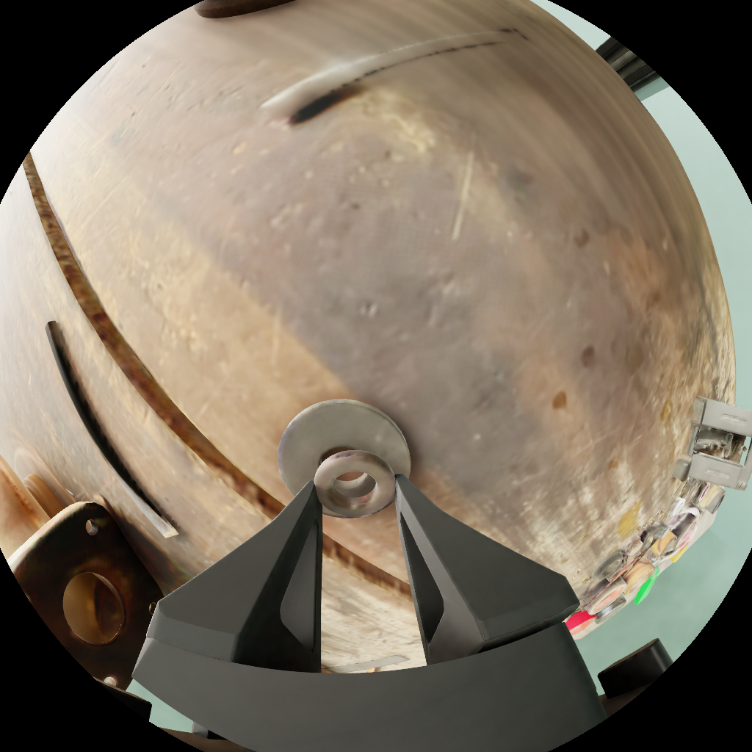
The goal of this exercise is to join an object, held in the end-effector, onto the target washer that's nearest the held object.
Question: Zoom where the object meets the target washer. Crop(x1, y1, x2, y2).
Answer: crop(200, 350, 460, 610)
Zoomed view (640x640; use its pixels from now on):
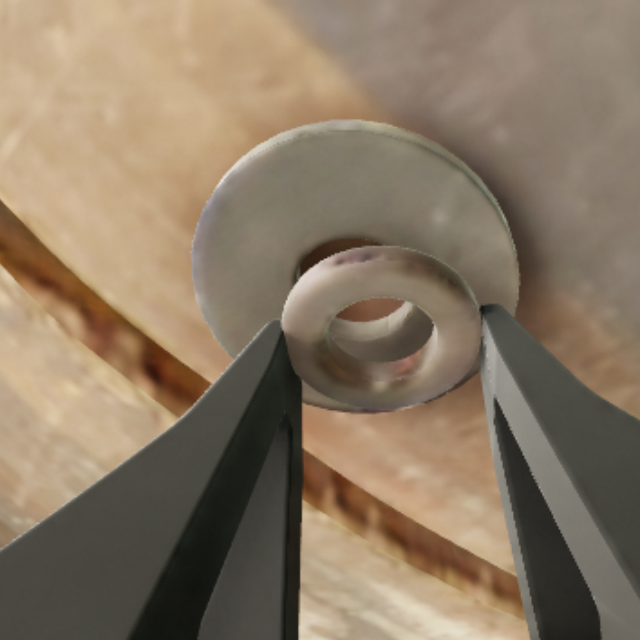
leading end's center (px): [381, 323]
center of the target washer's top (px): [353, 291]
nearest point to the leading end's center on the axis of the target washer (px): [350, 318]
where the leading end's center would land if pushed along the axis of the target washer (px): [382, 296]
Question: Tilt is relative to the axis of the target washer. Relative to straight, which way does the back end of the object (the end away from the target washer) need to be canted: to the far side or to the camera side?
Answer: Camera side
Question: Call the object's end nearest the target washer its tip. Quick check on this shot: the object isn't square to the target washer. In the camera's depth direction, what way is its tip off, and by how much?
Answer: Toward the camera, 6°
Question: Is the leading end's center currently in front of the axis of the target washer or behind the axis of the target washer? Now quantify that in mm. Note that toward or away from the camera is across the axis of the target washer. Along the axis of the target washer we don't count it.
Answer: behind, 0.4 mm
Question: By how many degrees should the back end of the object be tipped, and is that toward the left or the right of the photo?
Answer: 4°, toward the left.
